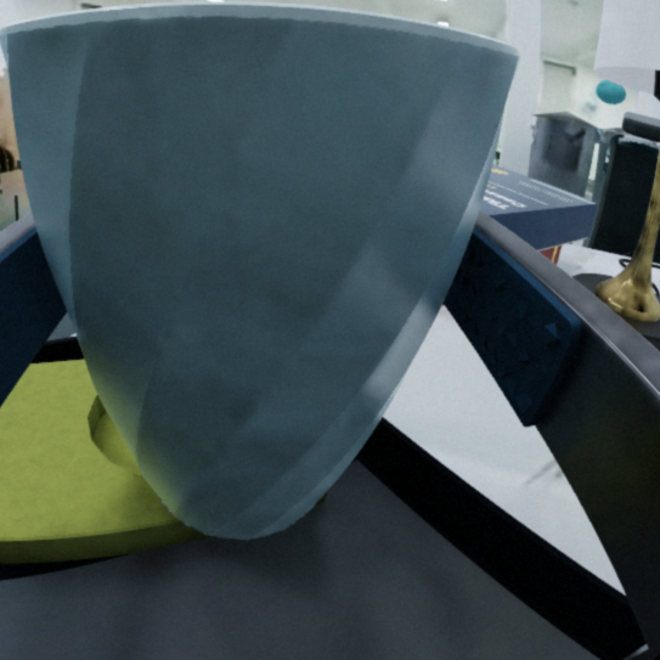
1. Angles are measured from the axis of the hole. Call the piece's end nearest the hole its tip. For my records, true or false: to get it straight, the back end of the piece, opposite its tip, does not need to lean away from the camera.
False
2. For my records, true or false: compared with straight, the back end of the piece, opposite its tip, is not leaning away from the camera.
True
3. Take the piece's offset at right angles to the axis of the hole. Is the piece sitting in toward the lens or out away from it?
in
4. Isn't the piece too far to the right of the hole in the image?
Yes
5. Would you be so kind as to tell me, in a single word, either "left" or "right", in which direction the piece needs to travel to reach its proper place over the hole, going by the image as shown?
left
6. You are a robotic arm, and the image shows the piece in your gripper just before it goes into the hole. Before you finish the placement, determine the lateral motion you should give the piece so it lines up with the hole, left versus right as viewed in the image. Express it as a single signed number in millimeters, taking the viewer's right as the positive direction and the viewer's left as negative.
-24.3 mm
